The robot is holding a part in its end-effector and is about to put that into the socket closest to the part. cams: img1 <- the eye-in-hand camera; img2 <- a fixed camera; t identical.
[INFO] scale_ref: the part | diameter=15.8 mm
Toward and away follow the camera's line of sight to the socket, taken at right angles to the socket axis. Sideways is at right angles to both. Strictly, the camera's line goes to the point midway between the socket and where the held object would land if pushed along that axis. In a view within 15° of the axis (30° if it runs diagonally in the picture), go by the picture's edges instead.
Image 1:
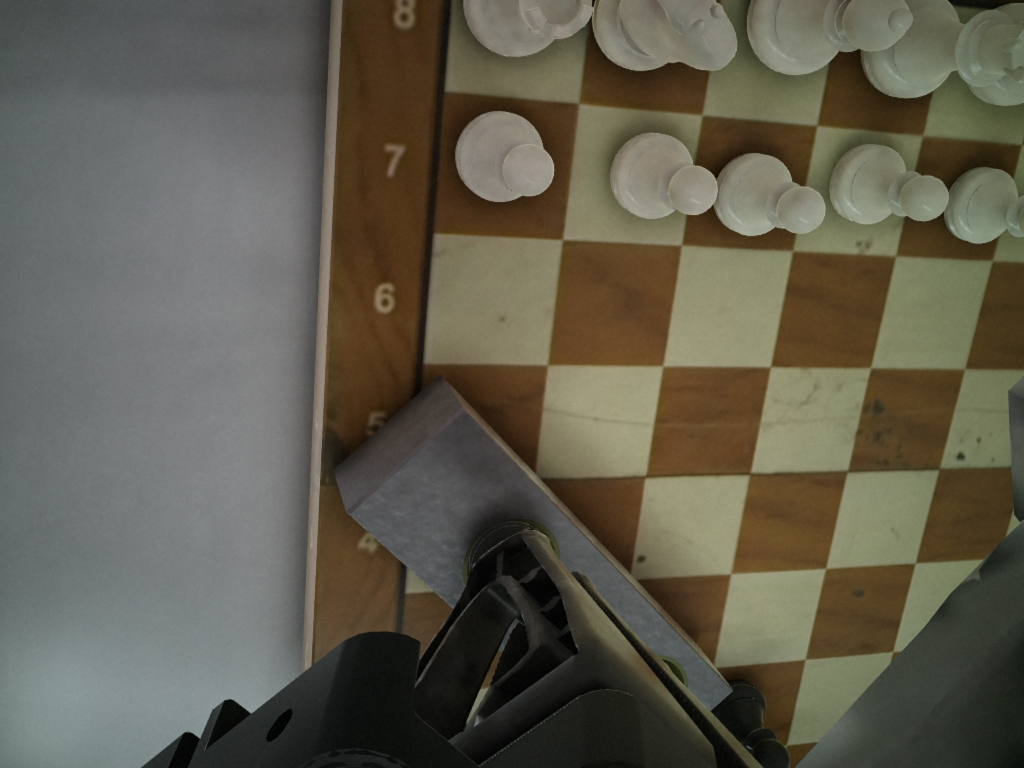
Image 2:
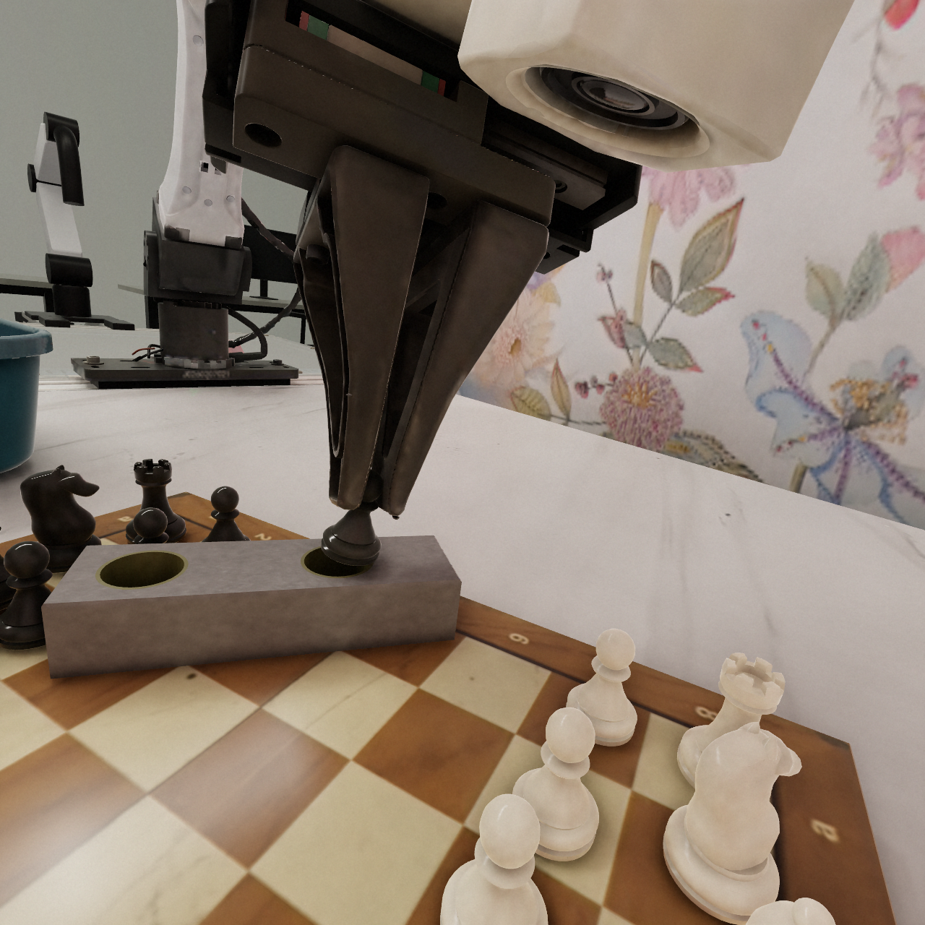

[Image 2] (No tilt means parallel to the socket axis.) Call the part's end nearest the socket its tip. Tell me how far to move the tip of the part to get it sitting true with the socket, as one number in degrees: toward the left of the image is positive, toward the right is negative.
-10.4°
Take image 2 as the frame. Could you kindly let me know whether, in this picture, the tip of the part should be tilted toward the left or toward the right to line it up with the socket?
The tip should be tilted toward the right.
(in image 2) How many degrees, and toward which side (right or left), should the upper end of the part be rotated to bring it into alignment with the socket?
10.4° to the left
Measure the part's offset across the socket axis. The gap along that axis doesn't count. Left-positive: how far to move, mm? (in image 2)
3.0 mm
